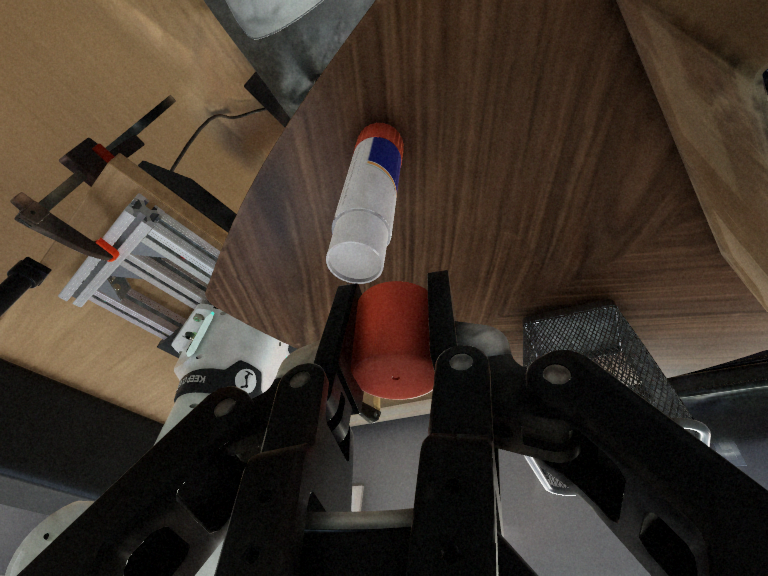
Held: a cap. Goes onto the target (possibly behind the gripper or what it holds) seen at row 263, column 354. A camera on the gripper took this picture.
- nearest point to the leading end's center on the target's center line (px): (343, 318)
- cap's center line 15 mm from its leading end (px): (396, 346)
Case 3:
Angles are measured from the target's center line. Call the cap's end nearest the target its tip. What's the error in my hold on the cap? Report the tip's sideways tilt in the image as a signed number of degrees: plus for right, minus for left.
-3°
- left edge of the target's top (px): (325, 259)
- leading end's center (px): (397, 309)
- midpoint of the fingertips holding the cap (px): (398, 301)
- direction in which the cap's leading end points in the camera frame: [0.04, -0.72, 0.69]
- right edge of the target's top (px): (383, 268)
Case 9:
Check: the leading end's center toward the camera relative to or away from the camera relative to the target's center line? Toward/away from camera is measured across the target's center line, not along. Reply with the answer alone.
toward
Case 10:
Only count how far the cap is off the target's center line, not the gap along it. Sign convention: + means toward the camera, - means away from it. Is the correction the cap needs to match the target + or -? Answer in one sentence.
The correction is -.
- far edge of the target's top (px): (352, 283)
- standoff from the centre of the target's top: 28 mm
